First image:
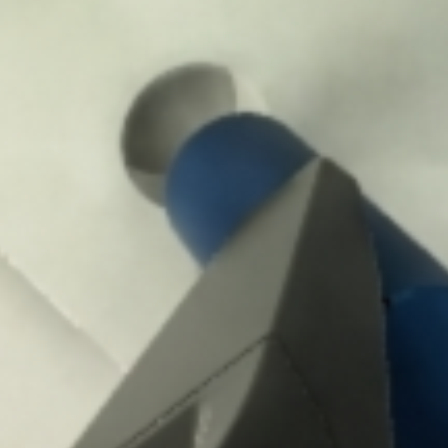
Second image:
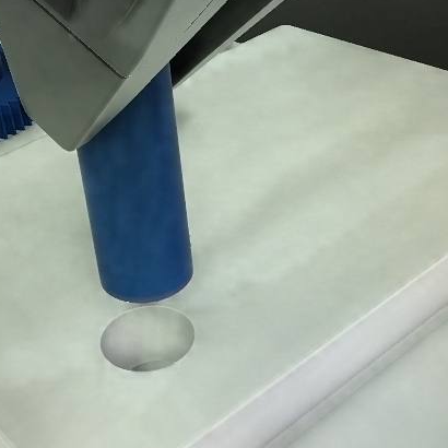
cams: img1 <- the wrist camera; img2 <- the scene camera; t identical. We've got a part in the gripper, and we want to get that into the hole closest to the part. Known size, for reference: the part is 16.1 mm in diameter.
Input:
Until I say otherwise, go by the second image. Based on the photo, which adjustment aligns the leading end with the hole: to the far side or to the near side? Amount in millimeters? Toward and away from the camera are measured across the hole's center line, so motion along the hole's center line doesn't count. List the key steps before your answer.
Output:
The second image: leading end at [146, 275], hole at [147, 336]
The first image: leading end at [237, 186], hole at [196, 138]
Let g be the gap along the axis, d the offset away from the second image's camera, and s the offset to the right in the second image
s ≈ 1.8 mm
In the second image it looks 10.1 mm out along the axis: 0.75 g + 0.66 d = 10.1
In the first image it looks -0.1 mm across the axis (right is positive): 0.87 d - 0.5 s = -0.1
Solving: g = 12.7 mm, d = 0.9 mm
Answer: 0.9 mm to the near side
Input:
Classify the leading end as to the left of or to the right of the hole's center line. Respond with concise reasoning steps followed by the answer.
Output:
Leading end at [146, 275], hole at [147, 336]
Gap along the axis ≈ 12.8 mm
Pushed straight in, it lands at [156, 331]
Its miss has a component of 9.8 px right
Scale that way ≈ 5.59 px/mm
Offset = 9.8 / 5.59 = 1.8 mm
Answer: Right
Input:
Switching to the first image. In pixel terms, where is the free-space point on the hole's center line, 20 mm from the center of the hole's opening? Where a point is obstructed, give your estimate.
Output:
[246, 193]
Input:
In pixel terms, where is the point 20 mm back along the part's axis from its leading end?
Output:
[299, 254]
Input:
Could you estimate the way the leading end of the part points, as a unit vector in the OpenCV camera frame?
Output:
[-0.33, -0.13, 0.93]
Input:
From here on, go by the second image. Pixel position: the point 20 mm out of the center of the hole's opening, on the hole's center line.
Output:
[131, 246]
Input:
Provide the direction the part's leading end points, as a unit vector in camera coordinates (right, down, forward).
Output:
[0.13, 0.87, 0.47]
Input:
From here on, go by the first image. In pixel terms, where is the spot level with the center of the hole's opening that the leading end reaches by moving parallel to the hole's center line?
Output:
[206, 151]
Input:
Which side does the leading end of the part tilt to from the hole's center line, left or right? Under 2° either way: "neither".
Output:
neither
